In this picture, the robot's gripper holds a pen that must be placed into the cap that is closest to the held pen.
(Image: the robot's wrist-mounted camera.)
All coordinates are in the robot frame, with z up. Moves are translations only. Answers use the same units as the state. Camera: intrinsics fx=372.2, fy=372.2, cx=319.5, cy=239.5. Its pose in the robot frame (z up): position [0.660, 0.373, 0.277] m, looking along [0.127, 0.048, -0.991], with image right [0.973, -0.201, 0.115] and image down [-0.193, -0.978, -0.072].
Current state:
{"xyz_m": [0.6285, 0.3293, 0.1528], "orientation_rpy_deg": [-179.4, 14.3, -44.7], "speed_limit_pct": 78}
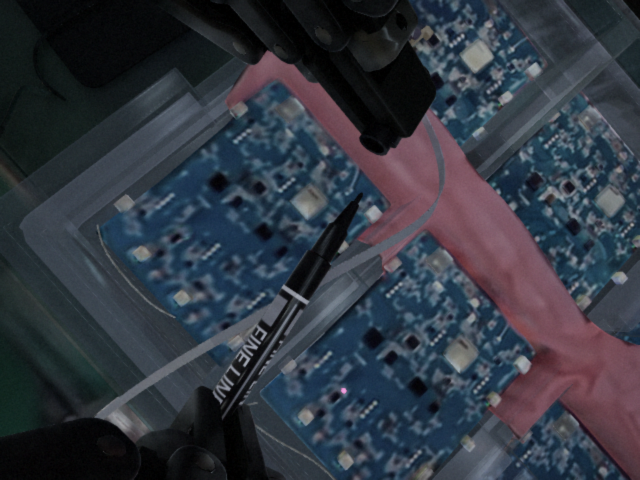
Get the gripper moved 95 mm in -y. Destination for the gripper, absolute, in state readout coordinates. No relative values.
[0.6285, 0.2343, 0.1528]
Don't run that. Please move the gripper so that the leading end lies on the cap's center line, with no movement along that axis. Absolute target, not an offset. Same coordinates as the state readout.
[0.6244, 0.3334, 0.1543]
